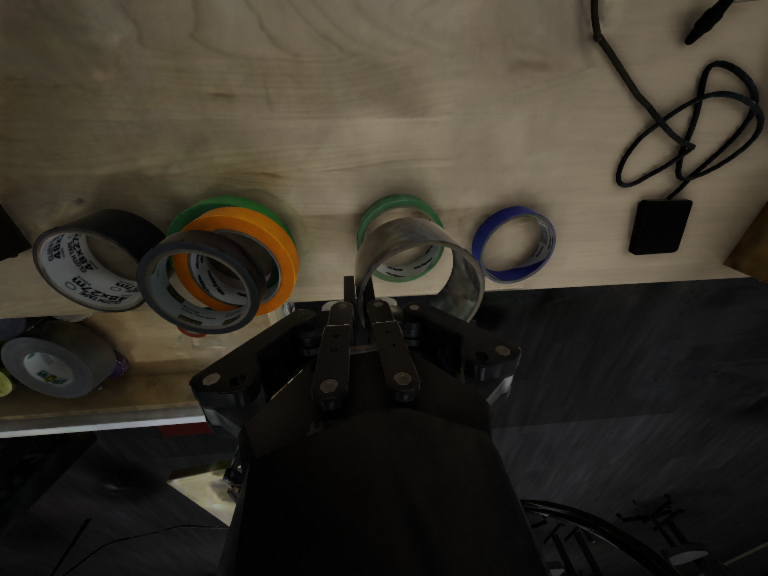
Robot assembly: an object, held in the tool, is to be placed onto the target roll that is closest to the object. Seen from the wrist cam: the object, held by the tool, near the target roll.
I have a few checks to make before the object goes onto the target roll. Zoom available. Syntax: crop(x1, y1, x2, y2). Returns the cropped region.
crop(260, 90, 520, 350)
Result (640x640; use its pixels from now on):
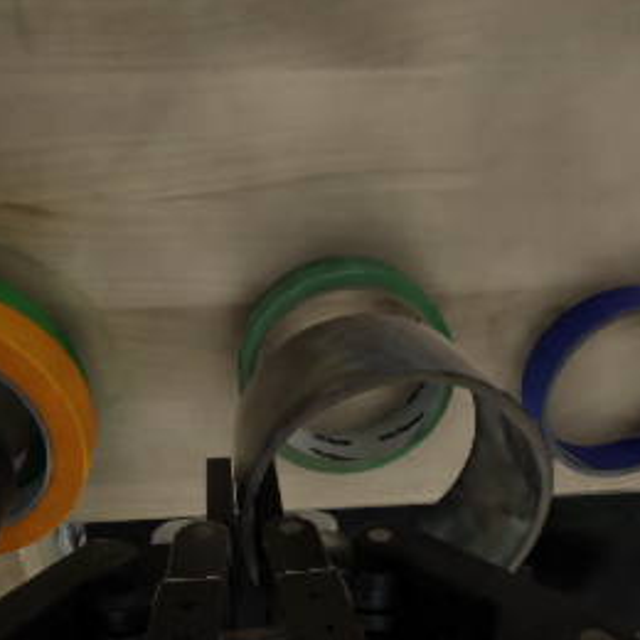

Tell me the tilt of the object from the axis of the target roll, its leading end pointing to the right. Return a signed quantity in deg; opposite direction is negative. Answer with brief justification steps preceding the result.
Leading end at [357, 438]
30 mm back along its center line: [379, 485]
If it were straight, that would be at [373, 489]
The difference has a component of 7.4 px to the right
At about 3.63 px/mm, that's 7.4 / 3.63 = 2.0 mm
Its tail end leans asin(2.0 / 30) = 4° that way, so its leading end points to the left
Answer: -4

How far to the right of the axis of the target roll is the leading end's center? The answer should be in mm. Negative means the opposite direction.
-3.2

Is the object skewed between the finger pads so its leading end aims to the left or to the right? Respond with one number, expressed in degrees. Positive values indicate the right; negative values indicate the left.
-1

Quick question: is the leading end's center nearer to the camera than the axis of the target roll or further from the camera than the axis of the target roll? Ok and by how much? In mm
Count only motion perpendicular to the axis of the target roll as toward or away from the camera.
15.5 mm nearer

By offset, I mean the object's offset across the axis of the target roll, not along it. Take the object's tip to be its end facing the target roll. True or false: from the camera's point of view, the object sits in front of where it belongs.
True

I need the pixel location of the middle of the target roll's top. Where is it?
[348, 382]

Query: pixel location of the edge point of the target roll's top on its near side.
[314, 277]

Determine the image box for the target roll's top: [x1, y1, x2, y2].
[238, 271, 454, 474]

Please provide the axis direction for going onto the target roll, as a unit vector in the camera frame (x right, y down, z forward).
[-0.08, -0.53, 0.84]

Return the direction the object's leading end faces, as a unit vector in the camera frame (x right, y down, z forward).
[-0.14, -0.49, 0.86]

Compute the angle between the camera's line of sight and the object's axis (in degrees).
29

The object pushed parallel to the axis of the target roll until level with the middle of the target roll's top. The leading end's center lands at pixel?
[330, 351]
